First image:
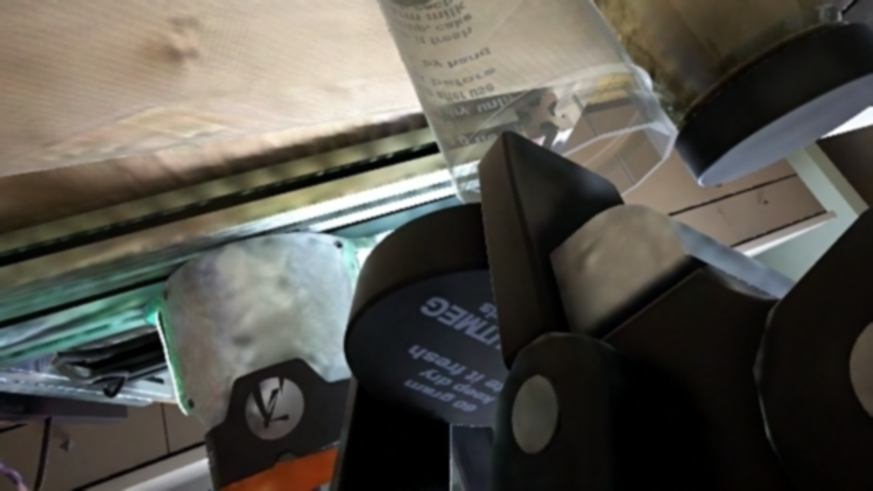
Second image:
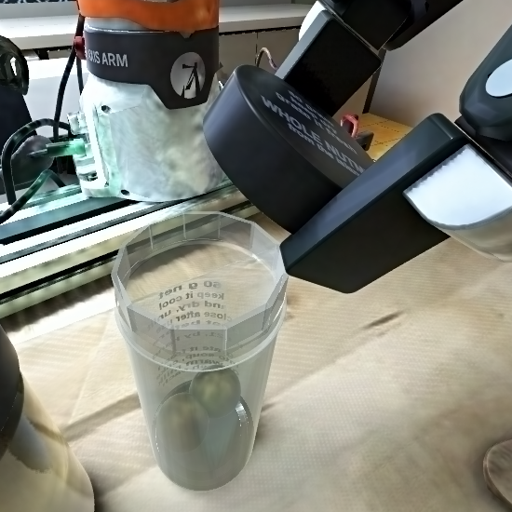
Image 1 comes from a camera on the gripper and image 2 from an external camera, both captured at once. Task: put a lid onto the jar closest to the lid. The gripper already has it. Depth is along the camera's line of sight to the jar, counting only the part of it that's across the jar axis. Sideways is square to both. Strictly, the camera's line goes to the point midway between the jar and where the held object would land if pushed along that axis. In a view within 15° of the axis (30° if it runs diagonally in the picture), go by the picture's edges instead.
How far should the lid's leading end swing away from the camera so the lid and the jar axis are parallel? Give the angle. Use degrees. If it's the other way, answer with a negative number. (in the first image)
-31.7
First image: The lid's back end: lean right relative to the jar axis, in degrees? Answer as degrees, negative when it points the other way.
-10.7
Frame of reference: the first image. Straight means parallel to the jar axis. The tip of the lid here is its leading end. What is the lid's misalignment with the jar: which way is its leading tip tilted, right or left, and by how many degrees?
Right, 10.7 degrees
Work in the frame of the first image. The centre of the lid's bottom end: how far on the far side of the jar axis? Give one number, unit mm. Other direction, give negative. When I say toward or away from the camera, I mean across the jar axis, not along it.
-10
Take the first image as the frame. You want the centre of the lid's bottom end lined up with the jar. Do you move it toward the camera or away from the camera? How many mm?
away, 10 mm
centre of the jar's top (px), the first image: [574, 193]
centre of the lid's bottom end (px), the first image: [488, 303]
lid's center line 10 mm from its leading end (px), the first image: [491, 348]
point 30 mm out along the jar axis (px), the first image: [645, 323]
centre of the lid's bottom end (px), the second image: [283, 172]
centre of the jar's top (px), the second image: [200, 258]
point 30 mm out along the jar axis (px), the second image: [197, 146]
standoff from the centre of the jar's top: 16 mm
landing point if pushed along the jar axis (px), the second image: [275, 222]
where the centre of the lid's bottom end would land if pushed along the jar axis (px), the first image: [458, 231]
